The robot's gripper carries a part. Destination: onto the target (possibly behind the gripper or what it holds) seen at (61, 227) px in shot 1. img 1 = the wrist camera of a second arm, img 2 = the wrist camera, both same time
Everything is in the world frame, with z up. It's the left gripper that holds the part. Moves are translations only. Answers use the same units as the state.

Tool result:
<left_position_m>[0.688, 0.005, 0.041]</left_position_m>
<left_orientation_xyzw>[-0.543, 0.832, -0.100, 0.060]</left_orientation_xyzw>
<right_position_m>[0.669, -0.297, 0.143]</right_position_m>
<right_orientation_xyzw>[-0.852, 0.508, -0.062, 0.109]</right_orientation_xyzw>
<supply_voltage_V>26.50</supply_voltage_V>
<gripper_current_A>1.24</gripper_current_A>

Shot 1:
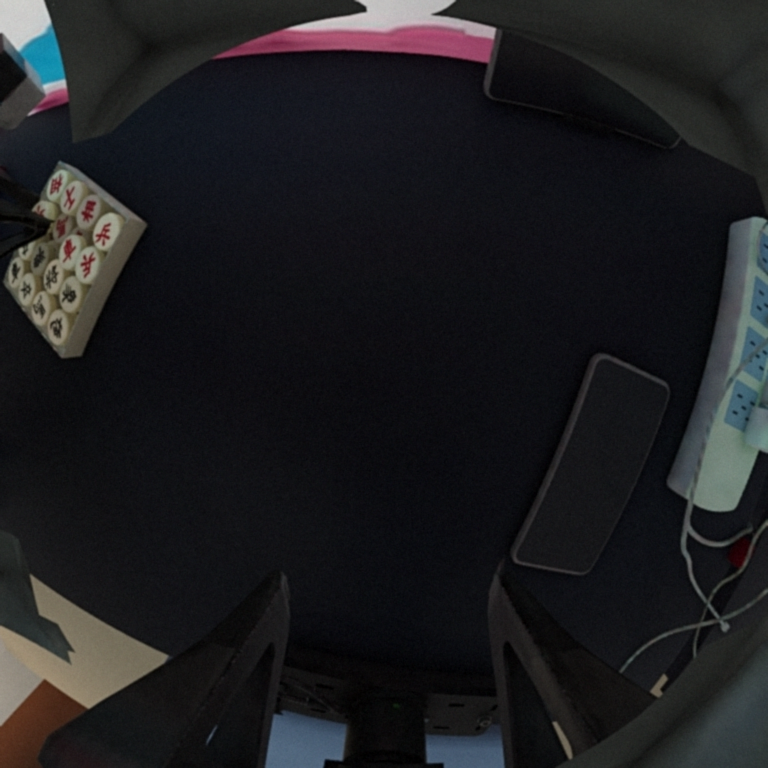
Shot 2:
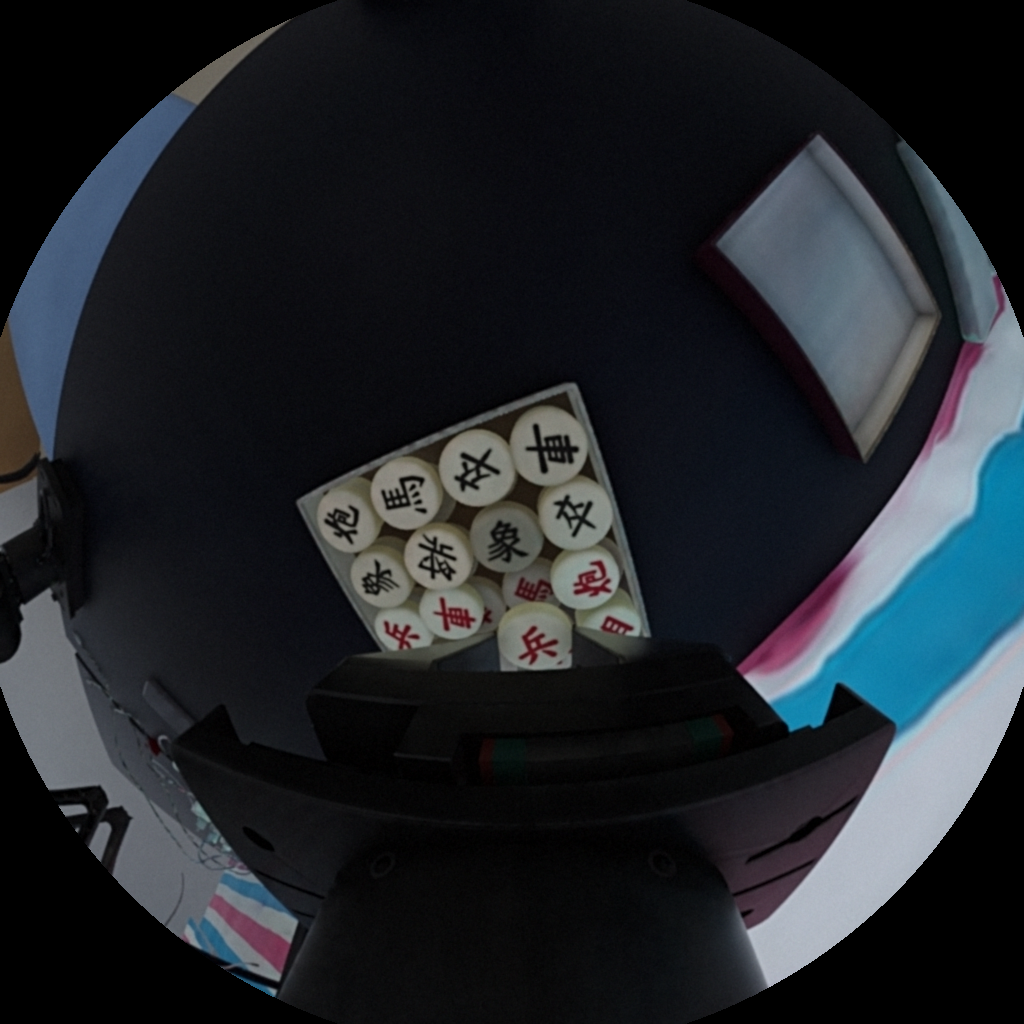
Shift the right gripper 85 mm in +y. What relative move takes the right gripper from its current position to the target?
[0.000, 0.085, 0.000]
